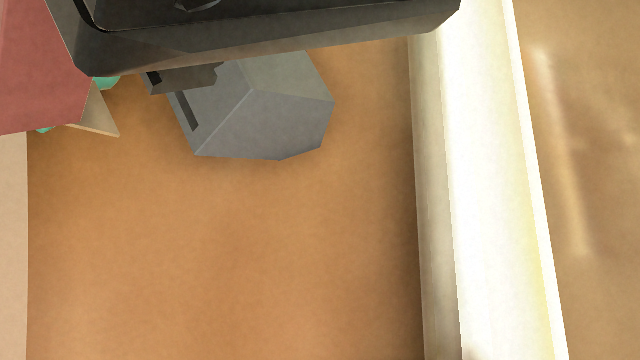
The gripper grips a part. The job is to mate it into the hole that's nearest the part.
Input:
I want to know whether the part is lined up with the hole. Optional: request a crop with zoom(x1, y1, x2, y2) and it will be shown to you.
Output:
zoom(70, 20, 220, 170)
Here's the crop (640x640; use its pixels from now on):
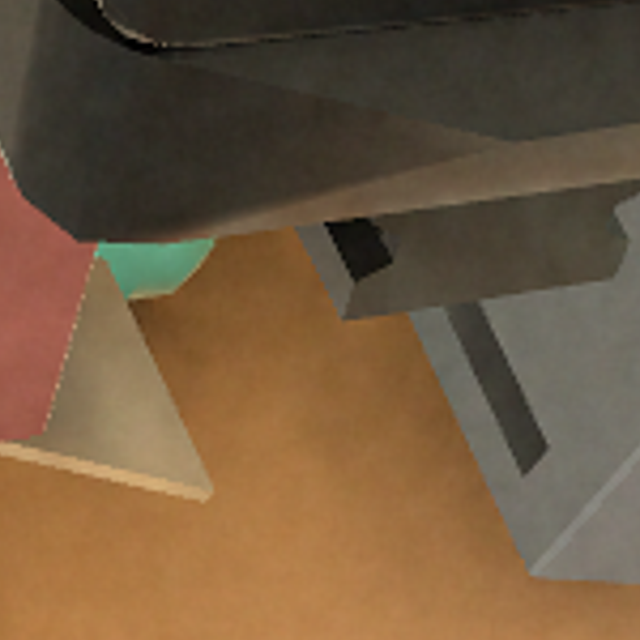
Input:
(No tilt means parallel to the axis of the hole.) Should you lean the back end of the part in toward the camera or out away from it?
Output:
away
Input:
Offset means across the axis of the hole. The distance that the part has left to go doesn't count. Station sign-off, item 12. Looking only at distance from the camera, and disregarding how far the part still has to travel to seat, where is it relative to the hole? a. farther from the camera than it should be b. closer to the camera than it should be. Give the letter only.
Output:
a
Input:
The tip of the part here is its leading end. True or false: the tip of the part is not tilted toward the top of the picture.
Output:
True
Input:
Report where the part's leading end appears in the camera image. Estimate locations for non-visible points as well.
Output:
(154, 378)
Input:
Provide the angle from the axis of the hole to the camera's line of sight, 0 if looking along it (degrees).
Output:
51.7
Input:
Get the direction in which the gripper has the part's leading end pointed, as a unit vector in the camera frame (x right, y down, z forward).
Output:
[0.47, 0.11, 0.88]
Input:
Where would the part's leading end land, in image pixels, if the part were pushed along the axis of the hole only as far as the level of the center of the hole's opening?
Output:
(455, 411)
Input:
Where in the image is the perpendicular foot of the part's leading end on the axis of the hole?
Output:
(178, 303)
